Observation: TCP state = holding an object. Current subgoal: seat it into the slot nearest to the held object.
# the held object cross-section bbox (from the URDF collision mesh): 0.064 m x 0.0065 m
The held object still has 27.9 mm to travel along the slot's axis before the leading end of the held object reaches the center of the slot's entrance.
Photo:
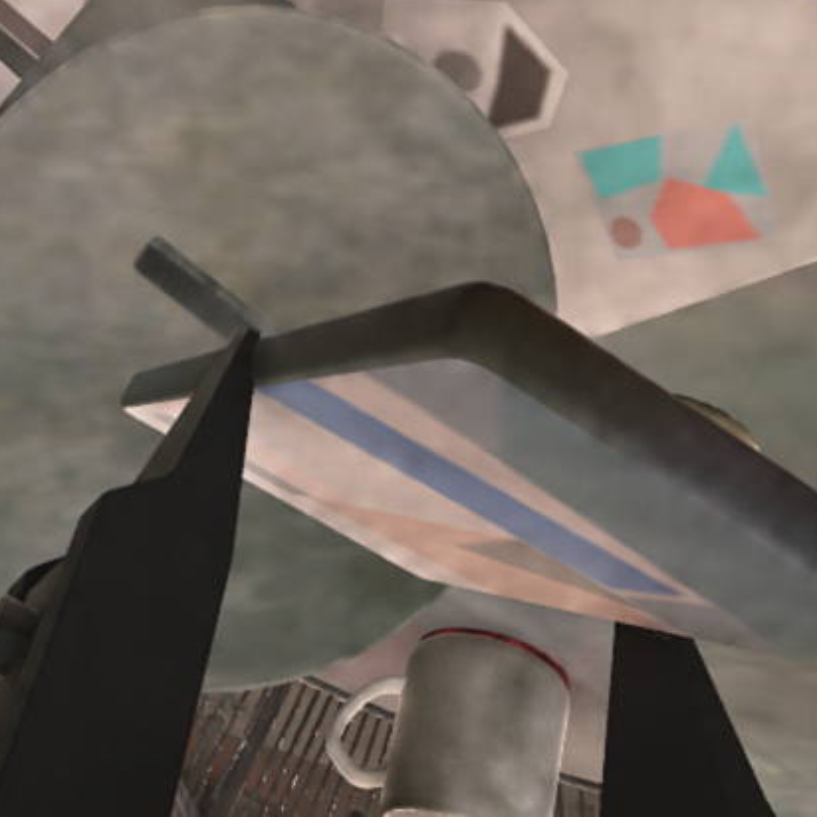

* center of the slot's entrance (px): (270, 349)
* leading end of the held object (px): (282, 479)
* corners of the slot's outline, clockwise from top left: (155, 232), (397, 424), (375, 455), (129, 265)
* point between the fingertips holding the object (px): (449, 457)
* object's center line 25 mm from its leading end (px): (345, 483)
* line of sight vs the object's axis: 21.8 deg
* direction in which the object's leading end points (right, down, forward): [-0.42, 0.23, 0.88]
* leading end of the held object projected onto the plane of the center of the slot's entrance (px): (235, 438)
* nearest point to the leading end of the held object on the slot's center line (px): (322, 376)
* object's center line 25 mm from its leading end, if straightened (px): (338, 527)
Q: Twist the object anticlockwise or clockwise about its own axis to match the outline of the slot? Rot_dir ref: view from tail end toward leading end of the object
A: clockwise
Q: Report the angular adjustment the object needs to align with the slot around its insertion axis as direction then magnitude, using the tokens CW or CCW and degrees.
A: CW 5.6
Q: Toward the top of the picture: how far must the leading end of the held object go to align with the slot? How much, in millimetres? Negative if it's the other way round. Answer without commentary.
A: 16.9
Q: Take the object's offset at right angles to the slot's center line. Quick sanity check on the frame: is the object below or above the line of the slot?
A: Below
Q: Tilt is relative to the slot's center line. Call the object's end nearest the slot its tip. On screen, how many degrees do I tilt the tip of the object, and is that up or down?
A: 14.5°, up
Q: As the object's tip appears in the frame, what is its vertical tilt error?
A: Tip tilted down
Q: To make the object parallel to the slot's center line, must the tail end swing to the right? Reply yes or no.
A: no
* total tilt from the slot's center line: 14.8 deg
